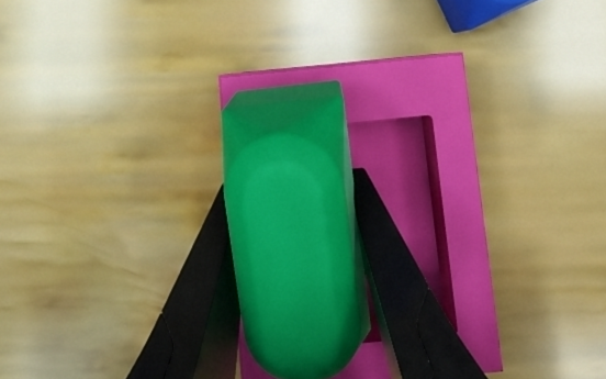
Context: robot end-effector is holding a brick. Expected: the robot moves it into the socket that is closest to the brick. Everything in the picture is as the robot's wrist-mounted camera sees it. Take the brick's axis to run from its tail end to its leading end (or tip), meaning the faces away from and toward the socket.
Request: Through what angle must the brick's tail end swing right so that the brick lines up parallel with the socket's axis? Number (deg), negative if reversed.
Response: 4
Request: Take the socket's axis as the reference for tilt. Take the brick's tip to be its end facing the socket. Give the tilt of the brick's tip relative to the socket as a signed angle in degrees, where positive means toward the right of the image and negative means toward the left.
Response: +4°
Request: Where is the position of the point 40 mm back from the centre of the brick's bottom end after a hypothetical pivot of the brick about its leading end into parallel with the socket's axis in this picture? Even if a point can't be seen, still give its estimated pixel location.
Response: (296, 240)
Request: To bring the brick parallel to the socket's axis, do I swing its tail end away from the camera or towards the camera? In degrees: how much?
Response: Towards, 10 degrees
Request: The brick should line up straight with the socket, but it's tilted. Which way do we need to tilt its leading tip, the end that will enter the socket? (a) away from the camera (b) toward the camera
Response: a
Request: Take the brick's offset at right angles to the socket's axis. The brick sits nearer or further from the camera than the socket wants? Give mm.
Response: Nearer, 20 mm.
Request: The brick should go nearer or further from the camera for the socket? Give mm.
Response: Further, 20 mm.
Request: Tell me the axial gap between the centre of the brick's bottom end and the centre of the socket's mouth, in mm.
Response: 7 mm
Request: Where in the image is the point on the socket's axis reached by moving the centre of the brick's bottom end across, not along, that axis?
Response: (395, 235)
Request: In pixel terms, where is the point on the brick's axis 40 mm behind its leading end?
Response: (291, 273)
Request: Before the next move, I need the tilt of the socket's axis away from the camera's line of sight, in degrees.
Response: 21 degrees
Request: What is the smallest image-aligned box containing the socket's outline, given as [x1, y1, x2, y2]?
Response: [326, 114, 458, 344]
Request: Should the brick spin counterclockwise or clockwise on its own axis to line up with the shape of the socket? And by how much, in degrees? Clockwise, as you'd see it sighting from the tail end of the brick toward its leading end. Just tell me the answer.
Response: Clockwise, 1 degree
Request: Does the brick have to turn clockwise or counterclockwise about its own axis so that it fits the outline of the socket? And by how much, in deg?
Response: Clockwise, 1 degree
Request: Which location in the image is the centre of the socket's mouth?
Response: (390, 227)
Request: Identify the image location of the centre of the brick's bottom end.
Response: (300, 190)
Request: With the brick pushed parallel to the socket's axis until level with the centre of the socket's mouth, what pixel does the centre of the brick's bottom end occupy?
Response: (300, 183)
